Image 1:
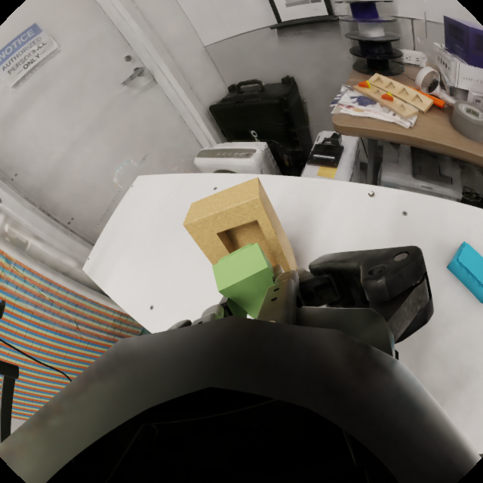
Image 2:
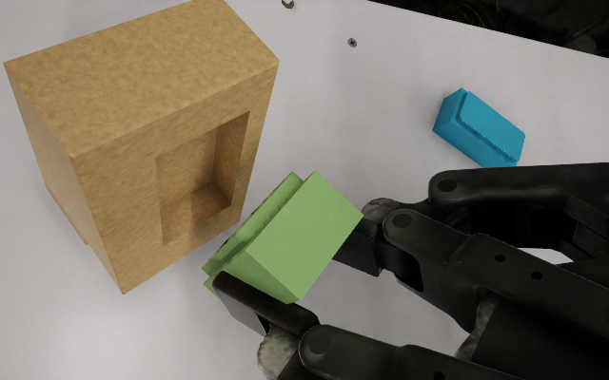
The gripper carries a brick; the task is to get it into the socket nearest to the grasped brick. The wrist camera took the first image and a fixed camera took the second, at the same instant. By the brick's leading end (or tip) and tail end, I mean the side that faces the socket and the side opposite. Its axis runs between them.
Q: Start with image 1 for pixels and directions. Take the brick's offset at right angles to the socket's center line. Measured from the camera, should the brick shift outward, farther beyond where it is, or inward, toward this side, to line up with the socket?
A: Outward
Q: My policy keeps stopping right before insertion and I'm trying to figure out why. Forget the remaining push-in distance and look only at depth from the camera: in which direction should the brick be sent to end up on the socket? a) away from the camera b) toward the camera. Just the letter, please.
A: a
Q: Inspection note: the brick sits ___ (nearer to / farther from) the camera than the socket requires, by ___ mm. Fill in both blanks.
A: Nearer to, 5.0 mm
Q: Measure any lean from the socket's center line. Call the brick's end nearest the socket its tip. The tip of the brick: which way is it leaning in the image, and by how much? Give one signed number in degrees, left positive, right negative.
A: 18°
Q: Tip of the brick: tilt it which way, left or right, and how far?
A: 18° to the right
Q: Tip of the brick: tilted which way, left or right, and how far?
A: 18° to the left
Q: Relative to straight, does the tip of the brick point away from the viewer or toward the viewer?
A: toward
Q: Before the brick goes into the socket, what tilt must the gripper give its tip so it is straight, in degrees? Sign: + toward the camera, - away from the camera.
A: -6°
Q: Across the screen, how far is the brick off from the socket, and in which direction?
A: 1.2 mm to the left
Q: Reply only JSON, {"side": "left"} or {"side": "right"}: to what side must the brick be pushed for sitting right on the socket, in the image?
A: {"side": "right"}
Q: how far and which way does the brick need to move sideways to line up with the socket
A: 1.2 mm right
